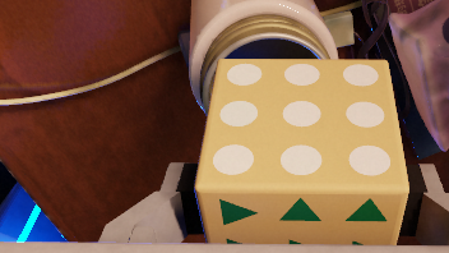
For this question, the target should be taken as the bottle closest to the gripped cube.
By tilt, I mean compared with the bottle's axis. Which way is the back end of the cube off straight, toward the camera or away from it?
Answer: Away from the camera, by 10°.
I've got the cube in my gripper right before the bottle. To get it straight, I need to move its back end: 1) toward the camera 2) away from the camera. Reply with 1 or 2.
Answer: 1
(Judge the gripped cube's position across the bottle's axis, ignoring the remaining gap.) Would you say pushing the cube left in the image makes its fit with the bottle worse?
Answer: No
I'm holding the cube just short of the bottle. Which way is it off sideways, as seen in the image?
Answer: Right.
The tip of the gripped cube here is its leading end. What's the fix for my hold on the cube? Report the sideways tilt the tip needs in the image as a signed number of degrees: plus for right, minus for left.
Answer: -11°
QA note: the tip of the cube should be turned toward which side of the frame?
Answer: Left
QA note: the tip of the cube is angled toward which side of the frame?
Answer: Right
